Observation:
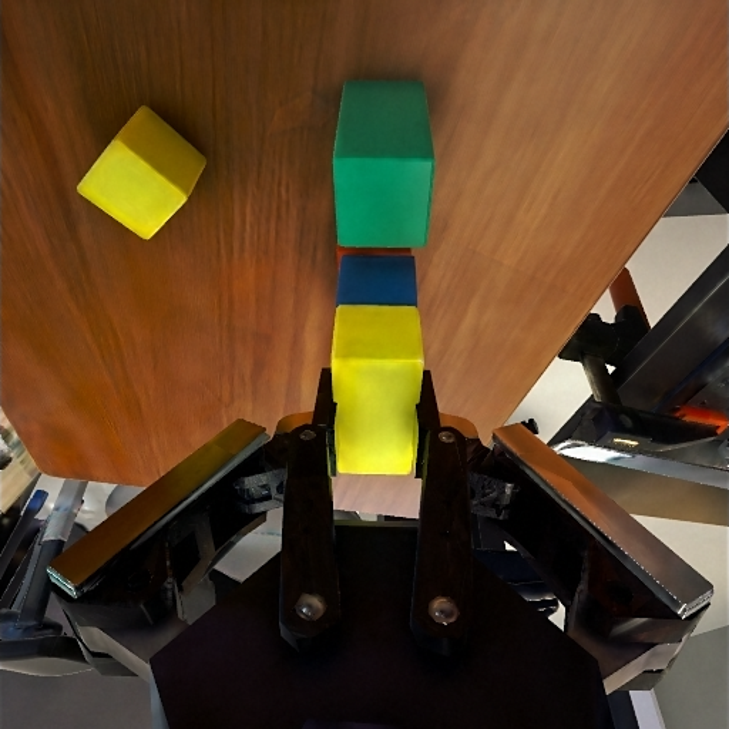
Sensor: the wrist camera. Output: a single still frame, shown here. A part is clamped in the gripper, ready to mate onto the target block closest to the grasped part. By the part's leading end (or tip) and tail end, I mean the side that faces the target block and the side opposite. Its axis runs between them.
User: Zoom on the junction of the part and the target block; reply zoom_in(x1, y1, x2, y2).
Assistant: zoom_in(260, 210, 510, 460)
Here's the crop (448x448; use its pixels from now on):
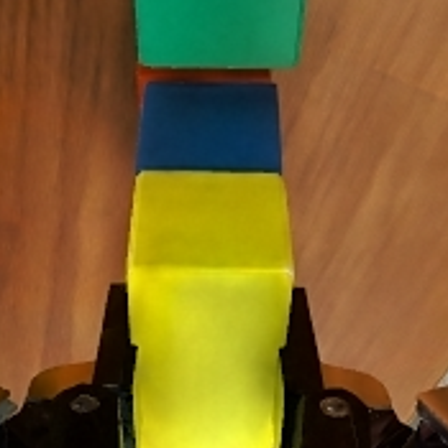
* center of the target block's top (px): x=206, y=273
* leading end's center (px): x=206, y=281
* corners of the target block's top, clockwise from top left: x=132, y=169, x=284, y=171, x=264, y=355, x=145, y=352
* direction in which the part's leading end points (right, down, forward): [0.02, -0.68, 0.73]
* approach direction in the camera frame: [0.03, -0.75, 0.66]
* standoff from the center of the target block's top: 4 mm
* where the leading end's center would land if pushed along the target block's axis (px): x=207, y=267
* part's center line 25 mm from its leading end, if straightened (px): x=205, y=376
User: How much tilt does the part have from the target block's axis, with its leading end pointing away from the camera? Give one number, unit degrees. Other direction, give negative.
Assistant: 6
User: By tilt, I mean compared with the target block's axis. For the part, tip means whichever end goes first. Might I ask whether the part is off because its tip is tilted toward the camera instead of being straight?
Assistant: No
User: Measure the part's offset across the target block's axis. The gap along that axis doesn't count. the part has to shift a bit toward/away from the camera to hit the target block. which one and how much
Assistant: away, 2 mm
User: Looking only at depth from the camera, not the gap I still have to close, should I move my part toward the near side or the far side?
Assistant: Toward the far side.
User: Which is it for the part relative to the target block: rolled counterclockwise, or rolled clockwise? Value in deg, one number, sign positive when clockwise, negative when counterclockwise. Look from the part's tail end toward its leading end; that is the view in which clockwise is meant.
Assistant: 0
